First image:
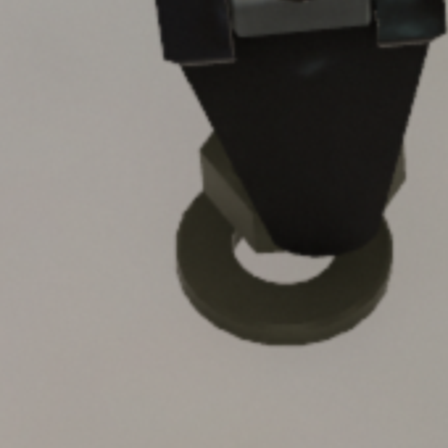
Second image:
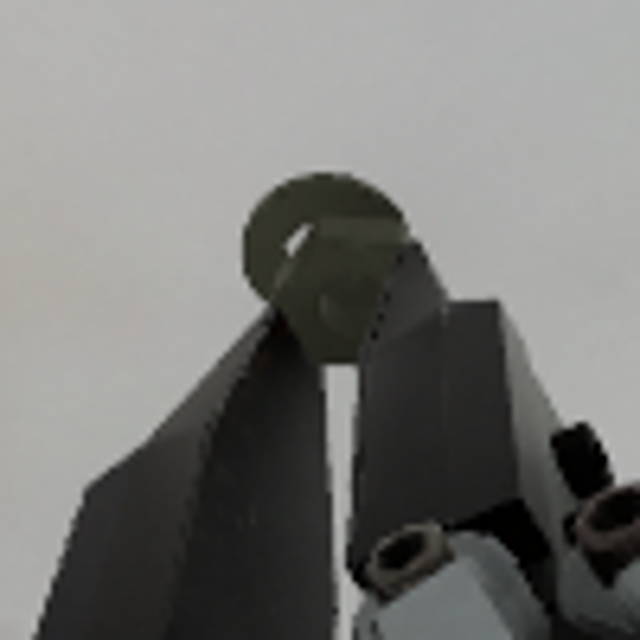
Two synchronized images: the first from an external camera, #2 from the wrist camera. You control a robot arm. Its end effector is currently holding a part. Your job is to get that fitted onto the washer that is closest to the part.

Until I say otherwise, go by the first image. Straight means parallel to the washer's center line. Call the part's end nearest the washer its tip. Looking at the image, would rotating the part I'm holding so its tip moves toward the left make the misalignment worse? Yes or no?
No

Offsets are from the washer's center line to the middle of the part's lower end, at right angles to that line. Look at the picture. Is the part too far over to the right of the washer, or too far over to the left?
right

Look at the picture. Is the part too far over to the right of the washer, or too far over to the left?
right

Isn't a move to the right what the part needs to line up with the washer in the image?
No

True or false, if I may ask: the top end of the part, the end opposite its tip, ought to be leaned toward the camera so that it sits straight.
True

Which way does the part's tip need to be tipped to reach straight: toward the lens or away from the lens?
Away from the lens, by 2.3°.

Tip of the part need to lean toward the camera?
No

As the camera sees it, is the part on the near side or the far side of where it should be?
the far side

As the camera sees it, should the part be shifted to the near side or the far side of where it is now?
the near side

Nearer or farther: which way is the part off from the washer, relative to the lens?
Farther
